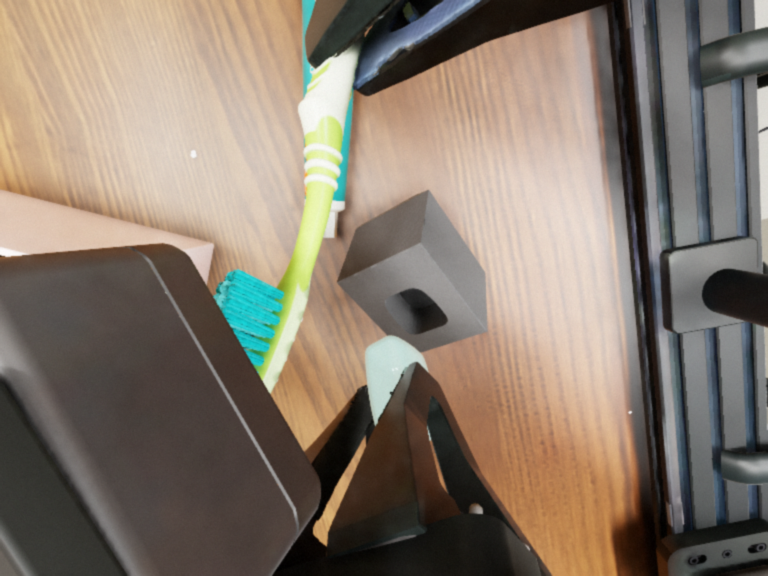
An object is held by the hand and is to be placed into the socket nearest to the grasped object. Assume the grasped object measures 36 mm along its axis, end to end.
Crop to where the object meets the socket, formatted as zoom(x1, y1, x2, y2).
zoom(340, 250, 500, 410)
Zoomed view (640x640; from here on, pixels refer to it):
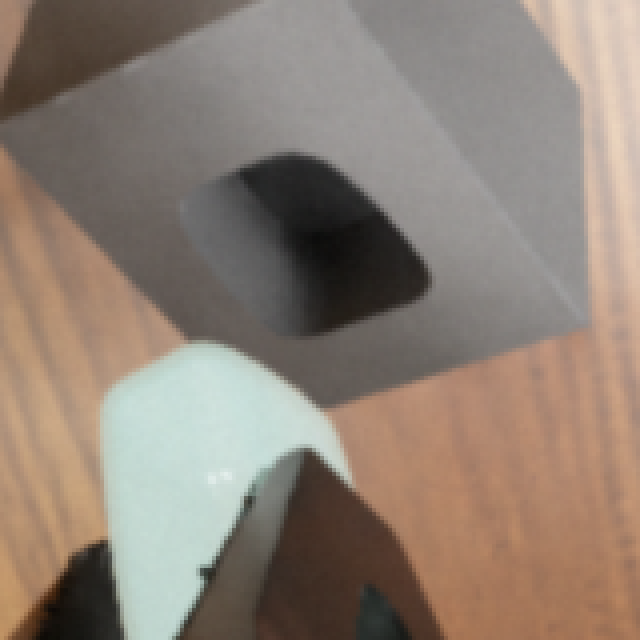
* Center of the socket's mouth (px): [300, 248]
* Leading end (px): [211, 398]
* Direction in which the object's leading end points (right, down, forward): [-0.12, -0.71, 0.69]
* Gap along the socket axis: 12.0 mm
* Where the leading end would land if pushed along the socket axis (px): [227, 308]
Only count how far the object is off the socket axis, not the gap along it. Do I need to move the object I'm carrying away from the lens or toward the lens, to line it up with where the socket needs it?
I need to move it toward the lens.
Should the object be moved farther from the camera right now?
No
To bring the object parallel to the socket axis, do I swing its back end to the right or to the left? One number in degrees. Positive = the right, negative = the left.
-16
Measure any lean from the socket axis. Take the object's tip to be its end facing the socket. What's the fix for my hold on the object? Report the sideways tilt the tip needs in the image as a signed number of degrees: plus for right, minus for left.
16°
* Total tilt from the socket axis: 16 degrees
